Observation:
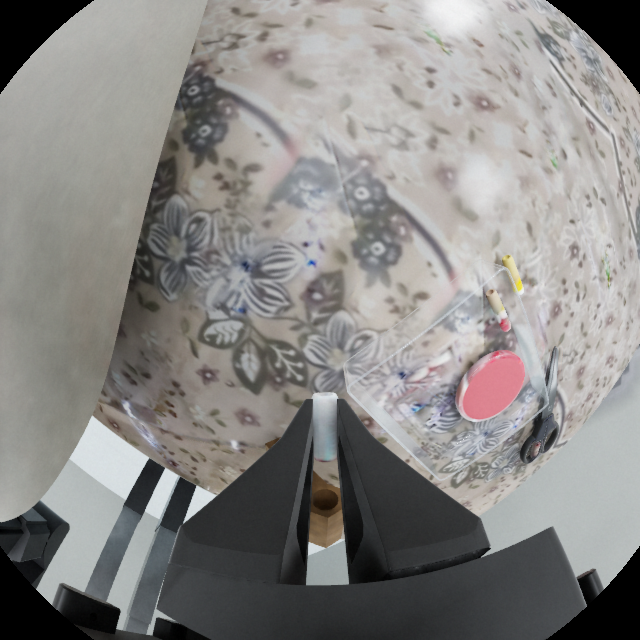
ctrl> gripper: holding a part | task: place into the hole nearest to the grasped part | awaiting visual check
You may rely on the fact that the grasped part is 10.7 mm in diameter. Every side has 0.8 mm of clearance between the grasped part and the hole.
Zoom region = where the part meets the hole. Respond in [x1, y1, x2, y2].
[230, 350, 400, 520]
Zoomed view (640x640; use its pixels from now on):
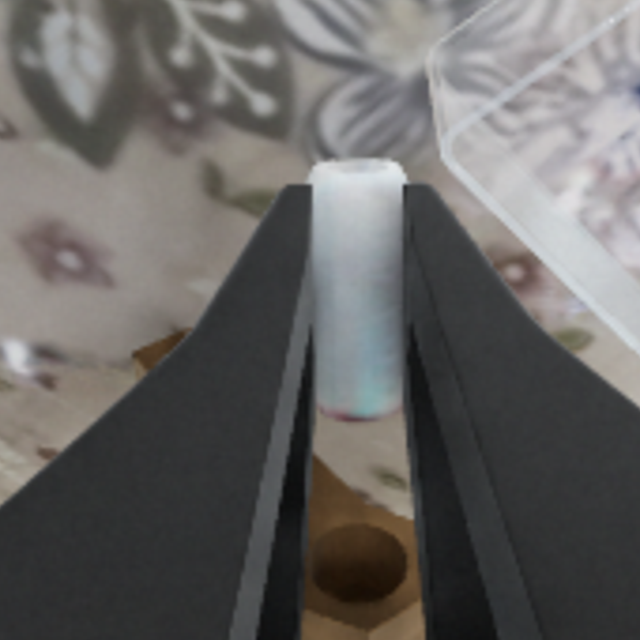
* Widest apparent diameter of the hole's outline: 100 px
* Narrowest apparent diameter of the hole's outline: 80 px
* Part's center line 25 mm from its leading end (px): (357, 195)
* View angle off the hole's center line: 31 degrees
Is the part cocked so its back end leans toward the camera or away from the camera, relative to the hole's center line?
Away
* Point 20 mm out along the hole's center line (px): (361, 474)
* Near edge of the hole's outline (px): (356, 604)
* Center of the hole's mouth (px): (357, 562)
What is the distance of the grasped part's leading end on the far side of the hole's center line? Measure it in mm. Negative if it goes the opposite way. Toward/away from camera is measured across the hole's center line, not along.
+6.9
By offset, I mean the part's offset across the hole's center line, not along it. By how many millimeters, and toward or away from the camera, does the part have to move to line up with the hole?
6.9 mm toward the camera.
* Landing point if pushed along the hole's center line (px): (355, 518)
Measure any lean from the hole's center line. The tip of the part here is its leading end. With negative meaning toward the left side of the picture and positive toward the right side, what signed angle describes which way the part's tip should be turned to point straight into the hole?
-2°
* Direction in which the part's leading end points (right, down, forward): [0.01, 1.00, -0.09]
